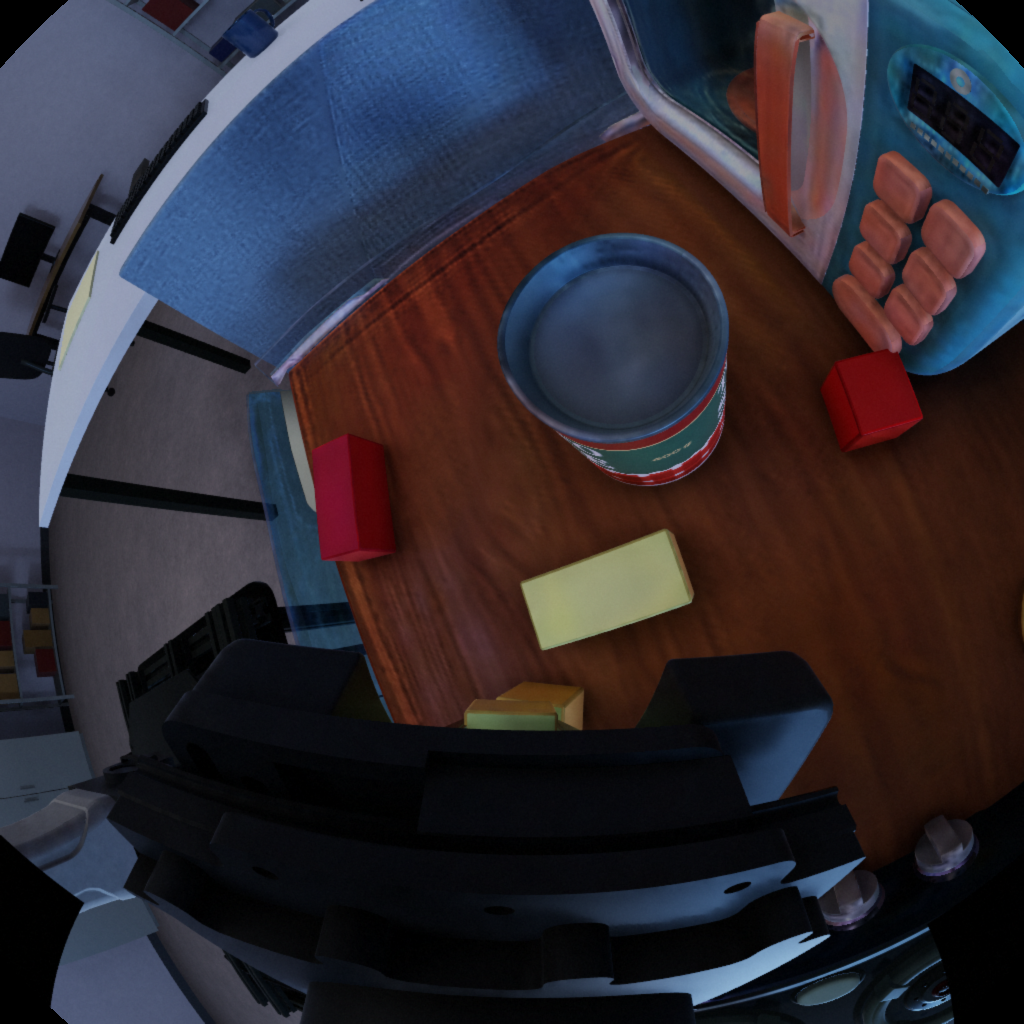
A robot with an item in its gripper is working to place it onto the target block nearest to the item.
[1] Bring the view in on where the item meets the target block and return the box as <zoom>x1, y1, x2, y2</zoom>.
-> <zoom>450, 660, 610, 820</zoom>
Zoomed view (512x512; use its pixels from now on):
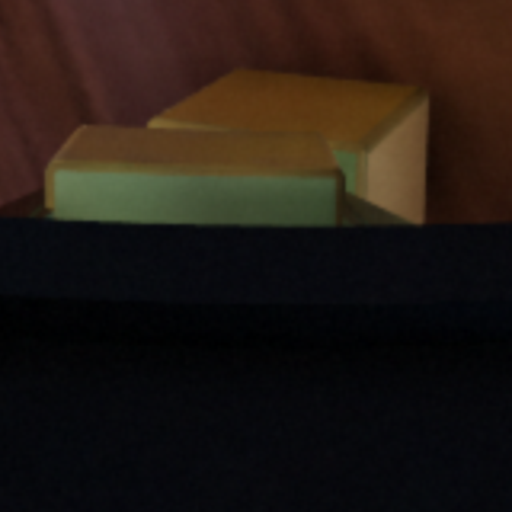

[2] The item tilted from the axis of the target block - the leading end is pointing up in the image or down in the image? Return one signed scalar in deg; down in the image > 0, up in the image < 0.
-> +9

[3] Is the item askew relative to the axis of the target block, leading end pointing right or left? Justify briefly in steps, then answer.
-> Leading end at (198, 253)
10 mm back along its center line: (198, 272)
If it were straight, that would be at (161, 282)
The difference has a component of 33.8 px right
At about 8.48 px/mm, that's 33.8 / 8.48 = 4.0 mm
Its rear end leans asin(4.0 / 10) = 24° that way, so its leading end points left
Final answer: left

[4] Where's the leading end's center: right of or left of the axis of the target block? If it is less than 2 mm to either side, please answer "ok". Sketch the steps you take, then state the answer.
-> Leading end at (198, 253), target block at (250, 239)
Gap along the axis ≈ 16.3 mm
Pushed straight on, it lands at (252, 210)
Its miss has a component of 1.5 px right
Scale that way ≈ 7.5 px/mm
Offset = 1.5 / 7.5 = 0.2 mm
Final answer: ok

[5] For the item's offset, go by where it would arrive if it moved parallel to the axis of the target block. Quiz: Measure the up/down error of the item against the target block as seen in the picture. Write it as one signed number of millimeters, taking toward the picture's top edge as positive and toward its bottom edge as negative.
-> +4.1 mm

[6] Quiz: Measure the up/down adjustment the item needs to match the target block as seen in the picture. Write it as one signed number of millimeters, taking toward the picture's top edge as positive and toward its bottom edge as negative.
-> -4.1 mm

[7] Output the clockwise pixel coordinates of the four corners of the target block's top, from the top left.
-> (144, 116), (366, 144), (359, 360), (143, 322)

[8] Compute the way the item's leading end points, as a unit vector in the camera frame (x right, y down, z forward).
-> [0.00, 0.26, 0.97]

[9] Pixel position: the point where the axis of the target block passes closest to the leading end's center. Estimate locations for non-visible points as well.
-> (197, 284)
